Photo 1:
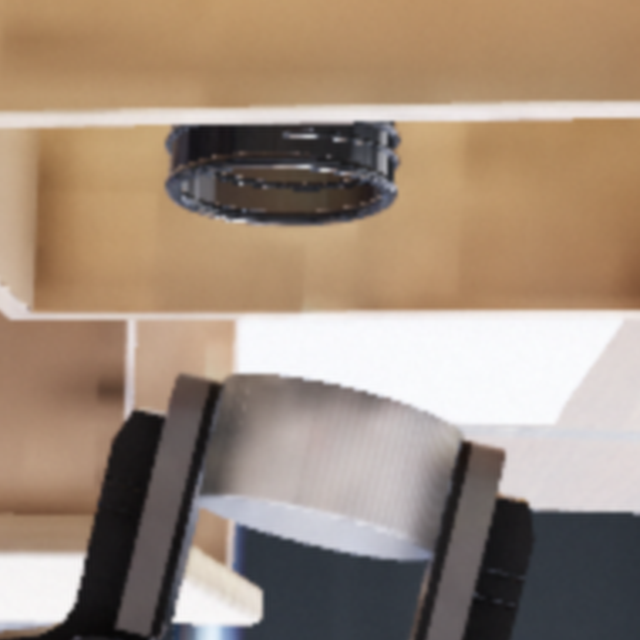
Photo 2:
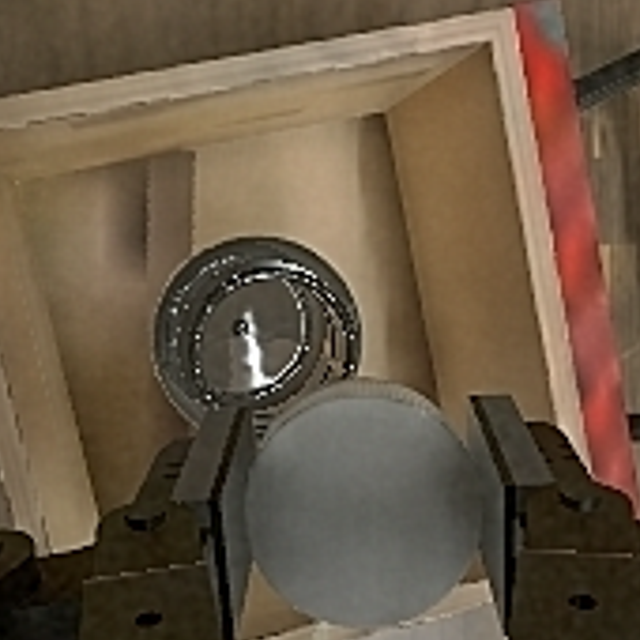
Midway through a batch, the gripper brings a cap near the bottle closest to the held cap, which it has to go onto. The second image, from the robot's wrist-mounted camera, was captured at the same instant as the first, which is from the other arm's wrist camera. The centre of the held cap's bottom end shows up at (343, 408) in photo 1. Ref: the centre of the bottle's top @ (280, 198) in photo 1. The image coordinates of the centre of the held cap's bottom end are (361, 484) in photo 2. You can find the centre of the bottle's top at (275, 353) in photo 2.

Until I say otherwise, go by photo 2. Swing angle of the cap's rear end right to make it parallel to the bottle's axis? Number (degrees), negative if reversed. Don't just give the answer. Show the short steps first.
Leading end at (361, 484)
10 mm back along its center line: (362, 499)
If it were straight, that would be at (374, 498)
The difference has a component of 12.3 px left
At about 6.16 px/mm, that's 12.3 / 6.16 = 2.0 mm
Its rear end leans asin(2.0 / 10) = 12° that way, so its leading end points right
Answer: 12
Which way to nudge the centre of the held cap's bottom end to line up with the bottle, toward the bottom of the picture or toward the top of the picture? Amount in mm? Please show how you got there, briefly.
Leading end at (361, 484), bottle at (275, 353)
Gap along the axis ≈ 25.5 mm
Pushed straight on, it lands at (334, 455)
Its miss has a component of 103.2 px toward the bottom of the picture
Scale that way ≈ 5.13 px/mm
Offset = 103.2 / 5.13 = 20.1 mm
Answer: up, 20.1 mm
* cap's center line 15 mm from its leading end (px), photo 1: (319, 507)
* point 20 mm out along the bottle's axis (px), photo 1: (275, 340)
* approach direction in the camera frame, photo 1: [0.03, -1.00, 0.02]
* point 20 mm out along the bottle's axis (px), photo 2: (289, 364)
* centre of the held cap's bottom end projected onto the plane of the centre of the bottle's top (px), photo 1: (349, 237)
